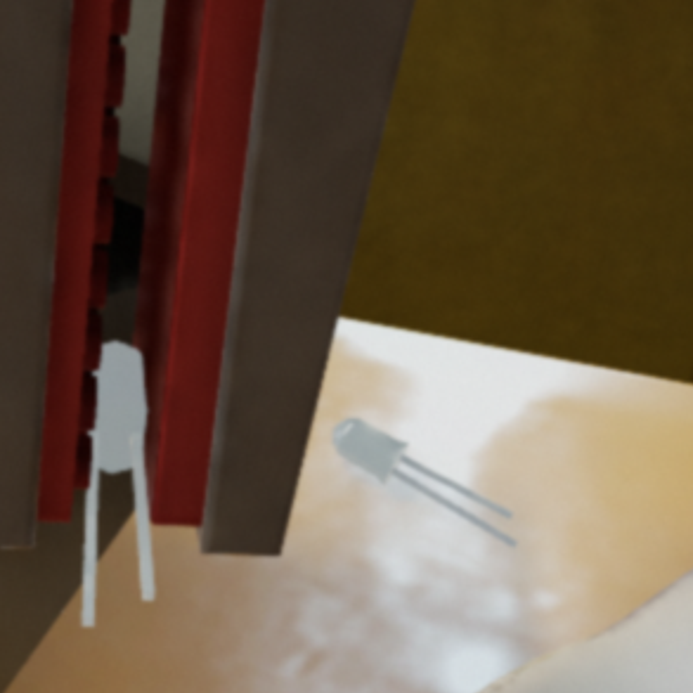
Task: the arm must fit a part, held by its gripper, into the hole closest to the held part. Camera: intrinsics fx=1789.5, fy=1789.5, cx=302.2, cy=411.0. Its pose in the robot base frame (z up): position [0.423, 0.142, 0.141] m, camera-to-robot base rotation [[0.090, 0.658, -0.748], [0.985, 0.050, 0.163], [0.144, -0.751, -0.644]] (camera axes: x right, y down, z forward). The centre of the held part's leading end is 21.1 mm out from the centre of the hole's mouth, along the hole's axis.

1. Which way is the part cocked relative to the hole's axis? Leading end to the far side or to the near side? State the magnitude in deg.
far side, 5.5 deg
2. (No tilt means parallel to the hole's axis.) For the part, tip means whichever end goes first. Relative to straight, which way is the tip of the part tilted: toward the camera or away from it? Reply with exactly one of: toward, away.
away
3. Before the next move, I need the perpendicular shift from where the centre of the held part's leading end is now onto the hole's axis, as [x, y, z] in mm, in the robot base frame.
[0.0, 0.3, -6.4]
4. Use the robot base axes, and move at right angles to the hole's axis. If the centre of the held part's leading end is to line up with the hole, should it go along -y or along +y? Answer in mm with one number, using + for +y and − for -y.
0
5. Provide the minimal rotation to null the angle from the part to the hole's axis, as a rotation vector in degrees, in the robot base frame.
[0, 5, 1]
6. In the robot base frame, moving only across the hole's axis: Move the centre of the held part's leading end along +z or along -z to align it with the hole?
-z
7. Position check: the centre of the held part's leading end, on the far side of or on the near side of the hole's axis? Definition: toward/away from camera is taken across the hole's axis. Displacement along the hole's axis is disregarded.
near side
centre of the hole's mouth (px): (108, 247)
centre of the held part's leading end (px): (114, 358)
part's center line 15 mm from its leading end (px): (115, 502)
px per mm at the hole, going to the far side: 10.7
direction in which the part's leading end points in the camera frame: [-0.09, -0.58, 0.81]
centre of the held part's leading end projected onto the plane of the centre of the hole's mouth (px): (111, 176)
